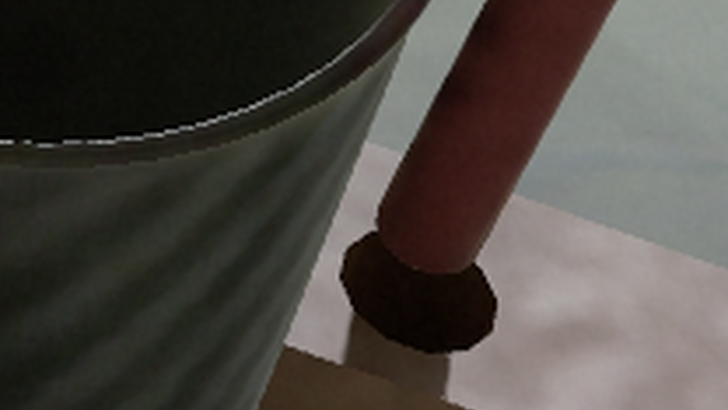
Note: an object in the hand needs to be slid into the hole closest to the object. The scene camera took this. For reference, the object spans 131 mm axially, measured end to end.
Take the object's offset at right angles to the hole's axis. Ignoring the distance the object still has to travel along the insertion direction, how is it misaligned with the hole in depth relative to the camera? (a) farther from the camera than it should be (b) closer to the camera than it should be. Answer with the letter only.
a
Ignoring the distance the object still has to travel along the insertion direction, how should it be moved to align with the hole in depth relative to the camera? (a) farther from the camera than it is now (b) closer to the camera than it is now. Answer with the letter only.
b
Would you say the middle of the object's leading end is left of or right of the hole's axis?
Left
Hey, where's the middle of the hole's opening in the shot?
(419, 290)
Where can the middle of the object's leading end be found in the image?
(422, 240)
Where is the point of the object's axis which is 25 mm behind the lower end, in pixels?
(536, 27)
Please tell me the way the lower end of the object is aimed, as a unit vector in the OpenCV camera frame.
[-0.37, 0.63, 0.68]
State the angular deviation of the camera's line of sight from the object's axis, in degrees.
47 degrees
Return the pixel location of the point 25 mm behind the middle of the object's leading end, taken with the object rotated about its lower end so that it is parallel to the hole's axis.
(530, 22)
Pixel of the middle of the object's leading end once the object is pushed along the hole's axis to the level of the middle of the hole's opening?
(417, 251)
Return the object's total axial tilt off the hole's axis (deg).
1 degree
